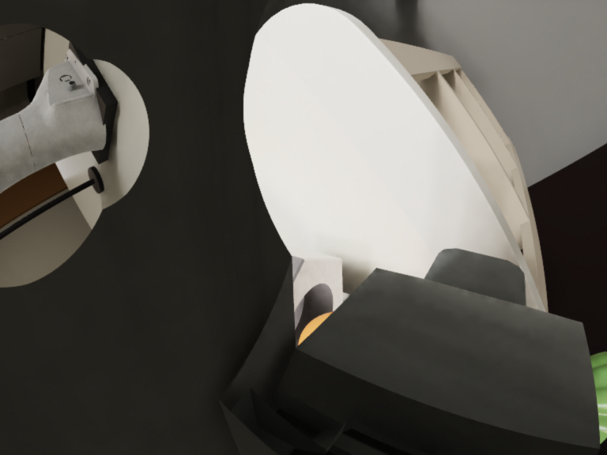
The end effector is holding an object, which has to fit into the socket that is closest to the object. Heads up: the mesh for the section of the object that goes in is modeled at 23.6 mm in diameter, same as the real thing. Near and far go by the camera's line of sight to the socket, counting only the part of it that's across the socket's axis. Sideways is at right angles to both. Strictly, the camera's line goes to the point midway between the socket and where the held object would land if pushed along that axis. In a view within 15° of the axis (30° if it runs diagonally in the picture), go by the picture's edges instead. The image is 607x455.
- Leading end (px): [303, 336]
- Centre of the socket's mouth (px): [311, 326]
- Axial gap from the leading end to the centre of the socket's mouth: 4.7 mm
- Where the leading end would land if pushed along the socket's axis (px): [289, 330]
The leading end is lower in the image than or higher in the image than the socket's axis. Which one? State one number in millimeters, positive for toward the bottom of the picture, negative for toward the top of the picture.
+3.5
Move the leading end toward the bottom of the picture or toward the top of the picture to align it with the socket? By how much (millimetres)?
3.5 mm up
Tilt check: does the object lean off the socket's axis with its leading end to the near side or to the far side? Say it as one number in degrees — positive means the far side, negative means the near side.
-1
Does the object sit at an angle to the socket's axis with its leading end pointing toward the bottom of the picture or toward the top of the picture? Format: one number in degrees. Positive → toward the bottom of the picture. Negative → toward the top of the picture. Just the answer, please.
0
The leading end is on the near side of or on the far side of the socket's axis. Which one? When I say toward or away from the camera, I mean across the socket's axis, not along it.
Near side
